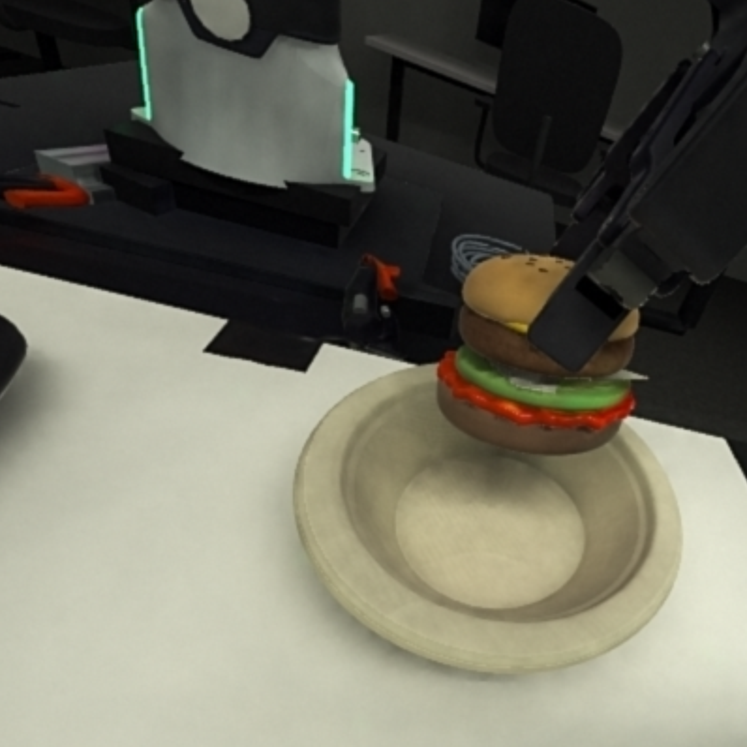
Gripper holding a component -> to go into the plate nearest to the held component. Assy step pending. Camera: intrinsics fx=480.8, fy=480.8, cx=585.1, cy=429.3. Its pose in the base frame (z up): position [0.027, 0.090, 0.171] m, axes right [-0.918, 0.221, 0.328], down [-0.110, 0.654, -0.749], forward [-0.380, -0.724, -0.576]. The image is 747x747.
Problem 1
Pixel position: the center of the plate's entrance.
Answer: [514, 474]
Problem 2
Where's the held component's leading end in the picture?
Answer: [529, 416]
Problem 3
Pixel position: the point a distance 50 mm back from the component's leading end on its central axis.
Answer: [549, 296]
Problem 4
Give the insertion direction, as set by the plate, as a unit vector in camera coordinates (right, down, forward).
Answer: [-0.33, 0.75, 0.58]
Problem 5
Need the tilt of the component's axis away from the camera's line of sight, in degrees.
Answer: 66°
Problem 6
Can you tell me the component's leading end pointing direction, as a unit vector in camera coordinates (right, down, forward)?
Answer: [-0.19, 0.89, 0.41]
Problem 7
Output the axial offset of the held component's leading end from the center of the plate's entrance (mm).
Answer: 21.2 mm
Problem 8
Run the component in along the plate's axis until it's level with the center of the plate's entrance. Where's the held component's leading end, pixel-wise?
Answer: [517, 452]
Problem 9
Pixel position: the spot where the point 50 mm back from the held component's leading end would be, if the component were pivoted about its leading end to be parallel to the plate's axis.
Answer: [566, 309]
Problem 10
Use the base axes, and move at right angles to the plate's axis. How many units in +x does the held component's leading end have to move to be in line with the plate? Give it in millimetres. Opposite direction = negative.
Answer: 3.0
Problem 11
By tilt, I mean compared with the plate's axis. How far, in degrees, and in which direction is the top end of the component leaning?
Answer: 9° to the left
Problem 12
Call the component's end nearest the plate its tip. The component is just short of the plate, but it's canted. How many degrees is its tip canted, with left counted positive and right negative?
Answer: -9°
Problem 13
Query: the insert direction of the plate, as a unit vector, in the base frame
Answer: [0.00, 0.00, -1.00]
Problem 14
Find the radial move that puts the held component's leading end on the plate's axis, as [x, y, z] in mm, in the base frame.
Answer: [3.0, 13.3, 0.0]
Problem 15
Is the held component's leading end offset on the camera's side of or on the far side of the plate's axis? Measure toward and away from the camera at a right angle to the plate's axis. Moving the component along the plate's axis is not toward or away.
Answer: Far side
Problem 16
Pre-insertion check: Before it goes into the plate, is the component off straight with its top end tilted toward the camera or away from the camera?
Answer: Its top end is tilted 12° away from the camera.
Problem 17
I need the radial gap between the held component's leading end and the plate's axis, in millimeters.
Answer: 13.7 mm
